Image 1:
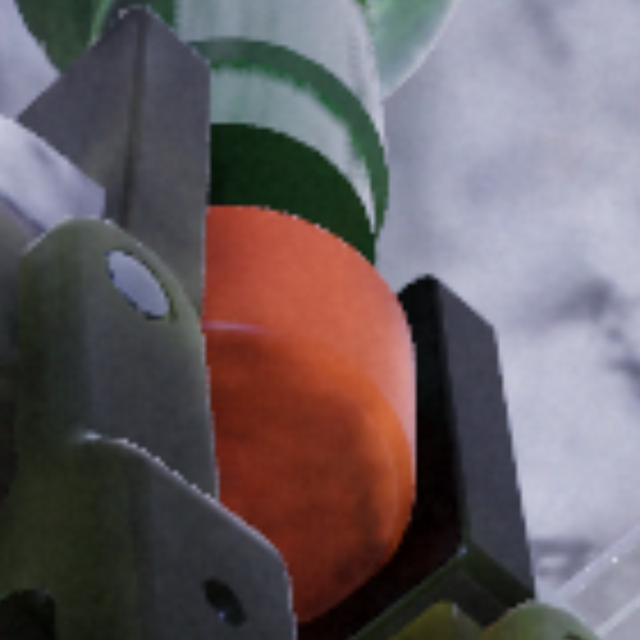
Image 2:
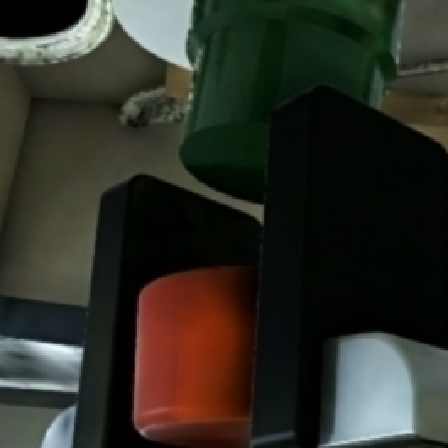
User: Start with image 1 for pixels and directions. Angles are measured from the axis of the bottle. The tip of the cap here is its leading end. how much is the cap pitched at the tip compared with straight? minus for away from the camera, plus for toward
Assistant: +7°
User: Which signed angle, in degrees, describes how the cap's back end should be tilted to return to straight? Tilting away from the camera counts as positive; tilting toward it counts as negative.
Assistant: -7°
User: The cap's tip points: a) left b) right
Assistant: b
